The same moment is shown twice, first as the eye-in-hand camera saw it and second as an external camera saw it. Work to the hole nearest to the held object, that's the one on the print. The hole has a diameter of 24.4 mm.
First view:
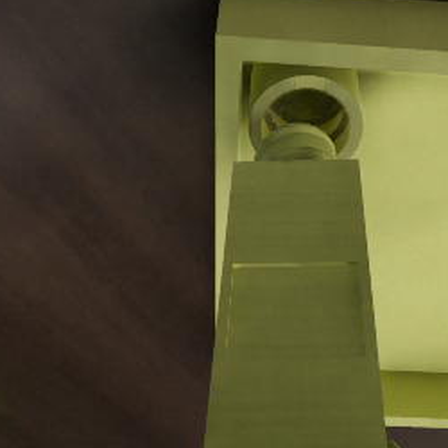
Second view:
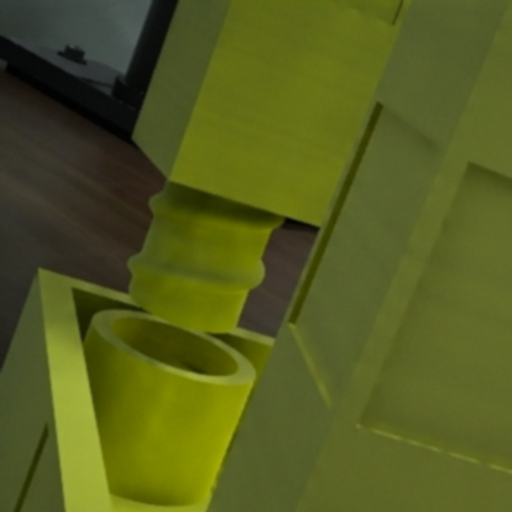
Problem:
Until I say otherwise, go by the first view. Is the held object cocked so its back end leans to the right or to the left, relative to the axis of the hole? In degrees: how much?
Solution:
left, 0.7 degrees
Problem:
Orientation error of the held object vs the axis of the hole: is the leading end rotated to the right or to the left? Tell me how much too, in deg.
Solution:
right, 0.7 degrees
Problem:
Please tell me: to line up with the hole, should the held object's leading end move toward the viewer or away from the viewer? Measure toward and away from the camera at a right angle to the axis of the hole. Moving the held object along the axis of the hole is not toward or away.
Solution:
toward
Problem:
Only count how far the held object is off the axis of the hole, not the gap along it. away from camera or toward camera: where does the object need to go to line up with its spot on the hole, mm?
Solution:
toward camera, 3 mm
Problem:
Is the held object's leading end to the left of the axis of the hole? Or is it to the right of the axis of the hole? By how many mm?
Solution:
left, 2 mm
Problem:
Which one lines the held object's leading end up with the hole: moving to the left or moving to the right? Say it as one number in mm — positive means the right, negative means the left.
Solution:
2
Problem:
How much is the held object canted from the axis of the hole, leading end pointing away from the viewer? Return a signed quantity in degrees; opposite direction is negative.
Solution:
0.8
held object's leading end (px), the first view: [297, 154]
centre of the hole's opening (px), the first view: [305, 129]
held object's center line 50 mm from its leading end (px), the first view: [298, 277]
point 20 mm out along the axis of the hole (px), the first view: [307, 171]
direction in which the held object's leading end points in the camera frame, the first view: [0.00, -0.74, 0.68]
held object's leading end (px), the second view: [181, 310]
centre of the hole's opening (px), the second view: [175, 346]
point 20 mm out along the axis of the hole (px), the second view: [213, 249]
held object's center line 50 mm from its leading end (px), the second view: [275, 52]
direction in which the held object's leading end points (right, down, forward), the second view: [-0.38, 0.90, 0.21]
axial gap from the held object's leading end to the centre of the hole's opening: 8 mm
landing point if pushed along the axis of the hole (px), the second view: [167, 349]
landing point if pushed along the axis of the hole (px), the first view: [297, 138]
